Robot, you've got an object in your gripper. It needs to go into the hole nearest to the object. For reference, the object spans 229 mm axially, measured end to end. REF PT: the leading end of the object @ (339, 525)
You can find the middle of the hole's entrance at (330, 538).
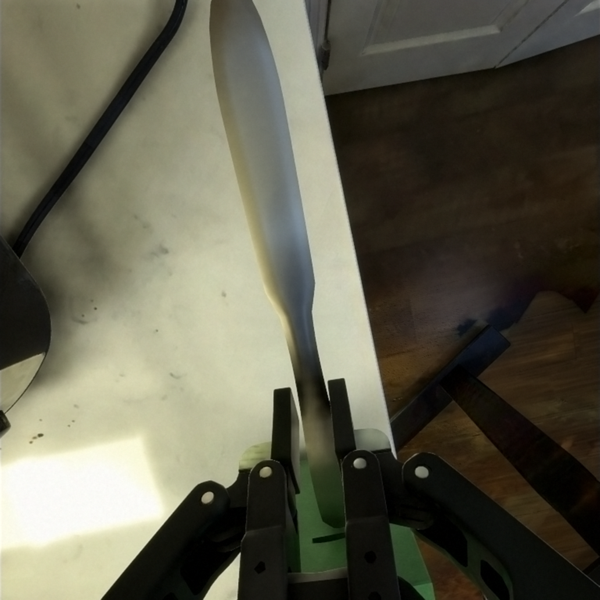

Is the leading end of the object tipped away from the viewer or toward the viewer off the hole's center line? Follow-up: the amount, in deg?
15° away
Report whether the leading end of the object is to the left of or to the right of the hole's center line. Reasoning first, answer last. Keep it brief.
Leading end at (339, 525), hole at (330, 538)
Gap along the axis ≈ 1.0 mm
Pushed straight in, it lands at (340, 527)
Its miss has a component of 12.0 px to the right
Scale that way ≈ 2.02 px/mm
Offset = 12.0 / 2.02 = 5.9 mm
So: Right
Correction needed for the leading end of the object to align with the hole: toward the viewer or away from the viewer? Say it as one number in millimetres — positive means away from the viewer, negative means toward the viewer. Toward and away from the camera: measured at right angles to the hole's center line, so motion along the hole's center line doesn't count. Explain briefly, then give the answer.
Leading end at (339, 525), hole at (330, 538)
Gap along the axis ≈ 1.0 mm
Pushed straight in, it lands at (340, 527)
Its miss has a component of 8.1 px away from the viewer
Scale that way ≈ 1.43 px/mm
Offset = 8.1 / 1.43 = 5.7 mm
So: -5.7
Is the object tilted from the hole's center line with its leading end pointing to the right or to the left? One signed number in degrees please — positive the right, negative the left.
0
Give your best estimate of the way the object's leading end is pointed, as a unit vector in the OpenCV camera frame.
[0.18, 0.90, 0.39]
